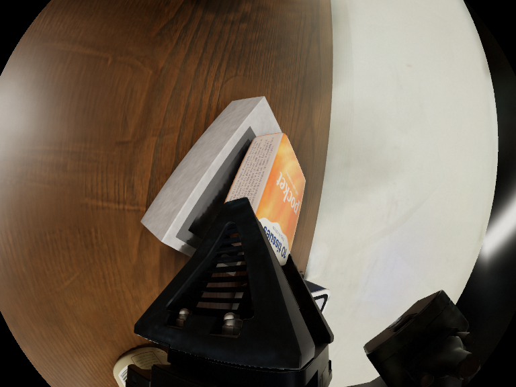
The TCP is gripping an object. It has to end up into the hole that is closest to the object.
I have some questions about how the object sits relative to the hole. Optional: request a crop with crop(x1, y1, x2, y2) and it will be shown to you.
crop(90, 80, 350, 340)
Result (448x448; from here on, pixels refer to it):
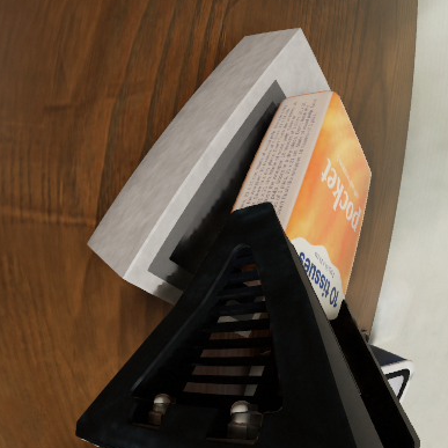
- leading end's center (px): [278, 207]
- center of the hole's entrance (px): [259, 211]
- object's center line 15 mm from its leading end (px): [312, 208]
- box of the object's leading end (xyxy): [207, 101, 322, 308]
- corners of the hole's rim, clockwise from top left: [272, 100], [320, 178], [249, 308], [167, 259]
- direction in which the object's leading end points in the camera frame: [-0.86, -0.01, 0.51]
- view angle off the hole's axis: 49°
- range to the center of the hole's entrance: 14.2 cm
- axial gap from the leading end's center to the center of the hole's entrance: 9.6 mm
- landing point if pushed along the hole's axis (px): [261, 202]
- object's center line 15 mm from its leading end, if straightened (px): [309, 215]
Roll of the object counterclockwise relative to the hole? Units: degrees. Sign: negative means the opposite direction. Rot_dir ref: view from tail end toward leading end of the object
0
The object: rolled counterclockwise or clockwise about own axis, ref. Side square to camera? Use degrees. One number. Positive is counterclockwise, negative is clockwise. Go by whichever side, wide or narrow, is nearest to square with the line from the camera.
-31
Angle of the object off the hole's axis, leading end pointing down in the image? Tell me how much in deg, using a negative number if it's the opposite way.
11
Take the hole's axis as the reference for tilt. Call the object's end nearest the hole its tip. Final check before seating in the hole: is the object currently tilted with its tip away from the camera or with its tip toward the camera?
It is tilted with its tip 4° toward the camera.
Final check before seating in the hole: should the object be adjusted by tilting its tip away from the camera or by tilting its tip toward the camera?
It should be adjusted by tilting its tip 4° away from the camera.
